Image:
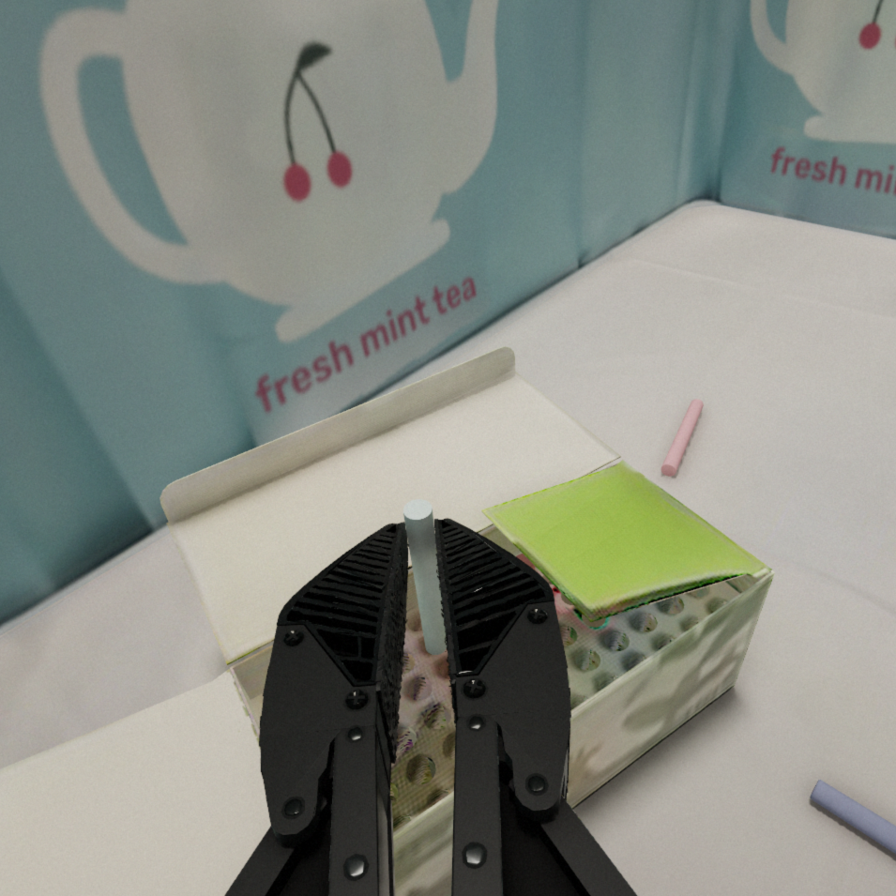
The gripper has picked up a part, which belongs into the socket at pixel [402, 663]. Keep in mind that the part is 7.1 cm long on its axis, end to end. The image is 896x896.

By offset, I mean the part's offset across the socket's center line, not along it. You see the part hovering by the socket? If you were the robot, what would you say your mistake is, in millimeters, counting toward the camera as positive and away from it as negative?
-3 mm

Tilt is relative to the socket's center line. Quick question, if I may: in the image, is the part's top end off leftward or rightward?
It is off 2° rightward.

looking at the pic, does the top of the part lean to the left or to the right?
right

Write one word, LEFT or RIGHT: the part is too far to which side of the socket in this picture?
RIGHT

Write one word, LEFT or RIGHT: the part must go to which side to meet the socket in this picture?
LEFT

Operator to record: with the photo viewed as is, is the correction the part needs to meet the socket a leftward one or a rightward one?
Leftward
